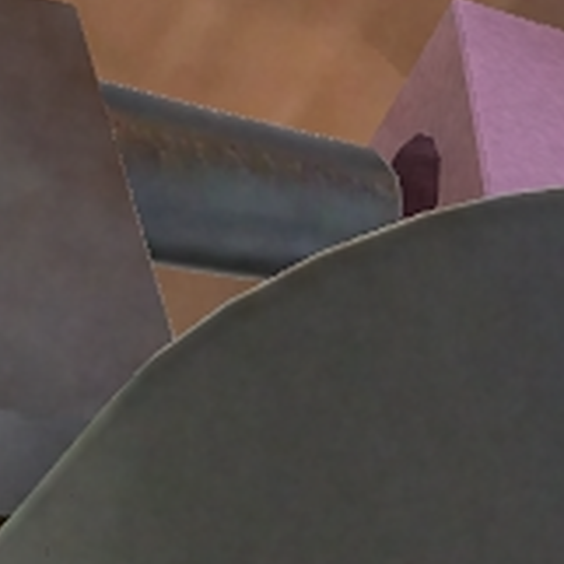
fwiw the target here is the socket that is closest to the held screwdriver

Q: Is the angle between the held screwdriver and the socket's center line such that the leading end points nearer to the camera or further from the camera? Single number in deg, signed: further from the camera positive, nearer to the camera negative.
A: 16
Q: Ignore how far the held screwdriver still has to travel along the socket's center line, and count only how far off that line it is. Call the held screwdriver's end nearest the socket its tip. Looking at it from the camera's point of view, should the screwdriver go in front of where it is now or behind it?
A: front
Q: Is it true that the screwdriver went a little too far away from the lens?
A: Yes
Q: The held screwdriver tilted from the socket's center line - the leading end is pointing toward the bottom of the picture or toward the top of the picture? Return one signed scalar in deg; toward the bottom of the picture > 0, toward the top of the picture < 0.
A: -5
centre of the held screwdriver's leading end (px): (368, 221)
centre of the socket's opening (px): (395, 225)
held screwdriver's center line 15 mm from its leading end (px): (262, 202)
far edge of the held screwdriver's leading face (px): (333, 212)
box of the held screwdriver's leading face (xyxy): [331, 156, 409, 286]
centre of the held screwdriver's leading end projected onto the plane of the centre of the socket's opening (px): (383, 225)
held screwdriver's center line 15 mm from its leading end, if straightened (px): (252, 187)
